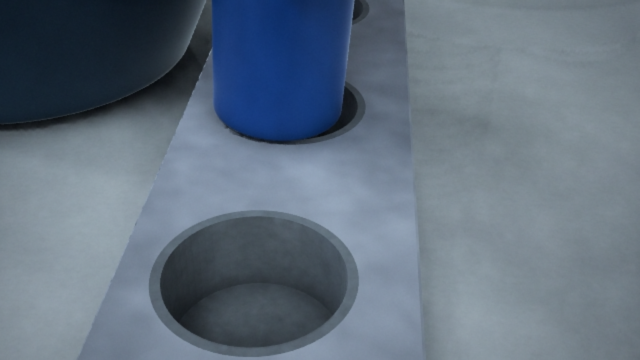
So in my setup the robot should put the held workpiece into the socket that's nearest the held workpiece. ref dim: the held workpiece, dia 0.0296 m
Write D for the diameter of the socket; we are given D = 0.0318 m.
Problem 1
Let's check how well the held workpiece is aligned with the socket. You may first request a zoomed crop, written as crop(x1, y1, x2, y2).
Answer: crop(120, 0, 410, 290)
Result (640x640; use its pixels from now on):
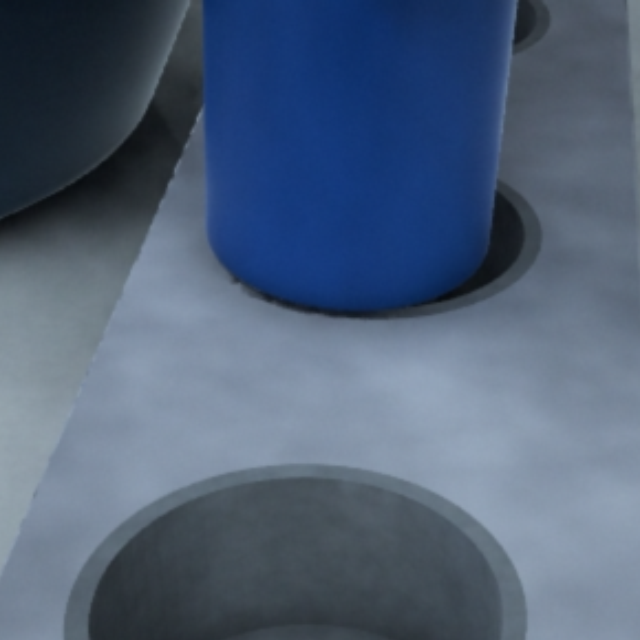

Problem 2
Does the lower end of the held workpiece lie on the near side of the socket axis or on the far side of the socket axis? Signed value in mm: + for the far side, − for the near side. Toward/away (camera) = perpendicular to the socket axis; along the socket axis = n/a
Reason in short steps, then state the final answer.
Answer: Lower end at (348, 232), socket at (376, 227)
Gap along the axis ≈ 1.3 mm
Pushed straight in, it lands at (348, 242)
Its miss has a component of 15.2 px to the near side
Scale that way ≈ 4.79 px/mm
Offset = 15.2 / 4.79 = 3.2 mm
Answer: -3.2

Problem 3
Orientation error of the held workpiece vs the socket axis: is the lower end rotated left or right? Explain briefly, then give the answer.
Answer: Lower end at (348, 232)
20 mm back along its center line: (357, 57)
If it were straight, that would be at (347, 54)
The difference has a component of 9.8 px right
At about 10.29 px/mm, that's 9.8 / 10.29 = 1.0 mm
Its tail end leans asin(1.0 / 20) = 3° that way, so its lower end points left
Answer: left

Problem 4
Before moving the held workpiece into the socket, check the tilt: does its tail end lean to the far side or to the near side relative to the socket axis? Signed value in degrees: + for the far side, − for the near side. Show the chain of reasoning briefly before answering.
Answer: If it were straight, the held workpiece would be seen about 60° from end-on
It's seen about 58° from end-on
Its tail end leans 60 - 58 = 2° to the near side, so its lower end points to the far side
Answer: -2

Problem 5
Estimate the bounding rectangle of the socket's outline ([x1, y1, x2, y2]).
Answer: [226, 158, 524, 308]

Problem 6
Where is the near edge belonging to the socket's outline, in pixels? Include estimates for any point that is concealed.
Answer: (377, 309)

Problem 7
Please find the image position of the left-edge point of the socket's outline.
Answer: (226, 226)

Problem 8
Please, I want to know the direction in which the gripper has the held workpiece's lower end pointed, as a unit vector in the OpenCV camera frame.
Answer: [-0.08, 0.79, 0.61]

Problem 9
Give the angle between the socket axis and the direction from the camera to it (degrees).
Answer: 60 degrees
